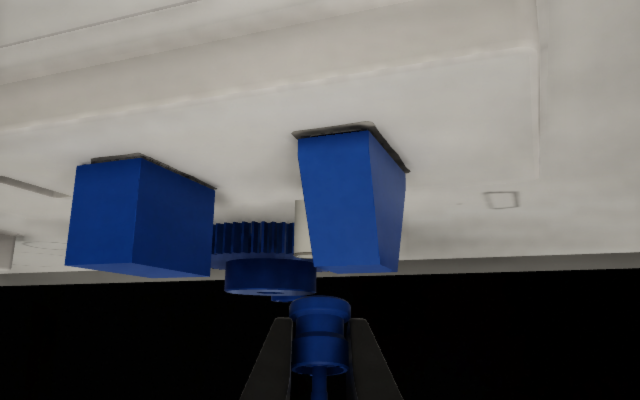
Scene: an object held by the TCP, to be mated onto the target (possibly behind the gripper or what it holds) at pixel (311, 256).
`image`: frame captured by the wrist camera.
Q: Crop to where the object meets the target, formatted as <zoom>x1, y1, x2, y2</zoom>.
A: <zoom>200, 160, 440, 400</zoom>
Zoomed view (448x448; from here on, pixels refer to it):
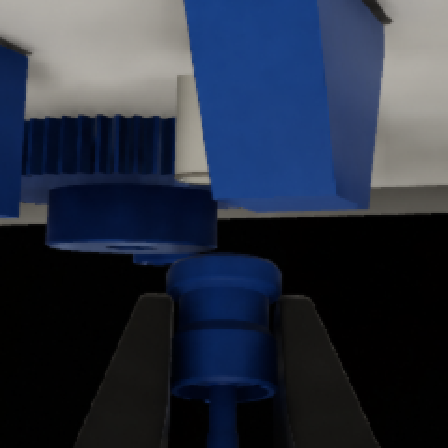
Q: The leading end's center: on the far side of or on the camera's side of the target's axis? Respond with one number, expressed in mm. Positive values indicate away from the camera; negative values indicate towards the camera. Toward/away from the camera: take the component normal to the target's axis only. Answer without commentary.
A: 4
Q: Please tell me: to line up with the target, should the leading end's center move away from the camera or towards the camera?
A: towards
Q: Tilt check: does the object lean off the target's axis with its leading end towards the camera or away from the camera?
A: away
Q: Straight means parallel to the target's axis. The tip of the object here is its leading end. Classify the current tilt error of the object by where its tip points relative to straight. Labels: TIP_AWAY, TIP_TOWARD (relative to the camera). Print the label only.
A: TIP_AWAY
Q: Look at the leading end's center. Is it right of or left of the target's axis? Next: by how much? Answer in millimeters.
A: right, 2 mm
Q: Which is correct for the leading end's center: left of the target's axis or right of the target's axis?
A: right
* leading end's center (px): (224, 270)
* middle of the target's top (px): (207, 180)
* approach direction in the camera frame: [0.01, -0.97, 0.23]
